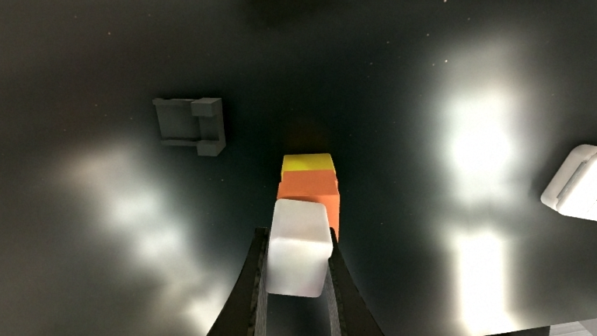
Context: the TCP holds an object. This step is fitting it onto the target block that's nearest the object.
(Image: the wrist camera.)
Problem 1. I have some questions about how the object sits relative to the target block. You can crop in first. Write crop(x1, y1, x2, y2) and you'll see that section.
crop(230, 160, 370, 300)
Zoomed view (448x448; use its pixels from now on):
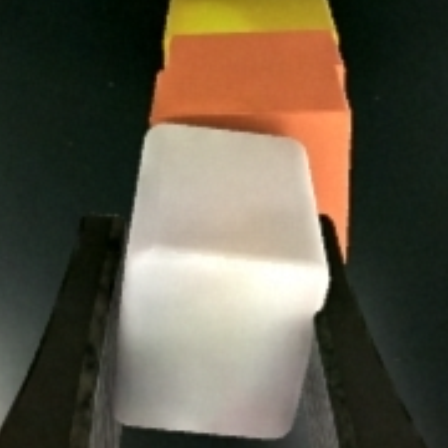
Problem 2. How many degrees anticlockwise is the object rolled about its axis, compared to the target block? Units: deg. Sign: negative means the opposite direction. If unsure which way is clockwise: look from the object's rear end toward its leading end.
-10.1
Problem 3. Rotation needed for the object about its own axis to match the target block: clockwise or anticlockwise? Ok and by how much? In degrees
Anticlockwise, 10.1 degrees
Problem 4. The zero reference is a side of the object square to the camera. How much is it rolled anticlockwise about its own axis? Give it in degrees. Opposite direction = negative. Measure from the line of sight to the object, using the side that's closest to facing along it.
-7.4
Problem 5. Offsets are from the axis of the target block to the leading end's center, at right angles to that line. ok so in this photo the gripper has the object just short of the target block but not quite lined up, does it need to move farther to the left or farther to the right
farther to the right
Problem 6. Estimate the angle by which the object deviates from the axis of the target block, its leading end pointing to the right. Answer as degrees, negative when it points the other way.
-0.6
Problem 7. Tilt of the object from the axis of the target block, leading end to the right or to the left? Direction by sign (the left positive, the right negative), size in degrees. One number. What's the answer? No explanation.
0.6
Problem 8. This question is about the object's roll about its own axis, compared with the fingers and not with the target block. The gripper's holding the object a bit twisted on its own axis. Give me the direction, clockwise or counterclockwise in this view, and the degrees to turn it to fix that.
Counterclockwise, 9.1°
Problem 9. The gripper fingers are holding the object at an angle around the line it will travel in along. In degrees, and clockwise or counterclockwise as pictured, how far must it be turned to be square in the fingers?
9.1 degrees, counterclockwise
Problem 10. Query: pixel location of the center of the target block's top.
[252, 200]
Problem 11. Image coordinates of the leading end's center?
[215, 208]
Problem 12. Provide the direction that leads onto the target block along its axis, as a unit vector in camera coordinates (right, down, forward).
[0.01, -0.41, 0.91]
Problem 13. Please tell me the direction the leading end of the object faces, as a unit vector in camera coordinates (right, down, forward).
[0.00, -0.41, 0.91]
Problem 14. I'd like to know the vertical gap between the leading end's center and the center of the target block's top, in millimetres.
2.4 mm
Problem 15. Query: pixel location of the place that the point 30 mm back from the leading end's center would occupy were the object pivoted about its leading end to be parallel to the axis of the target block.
[212, 346]
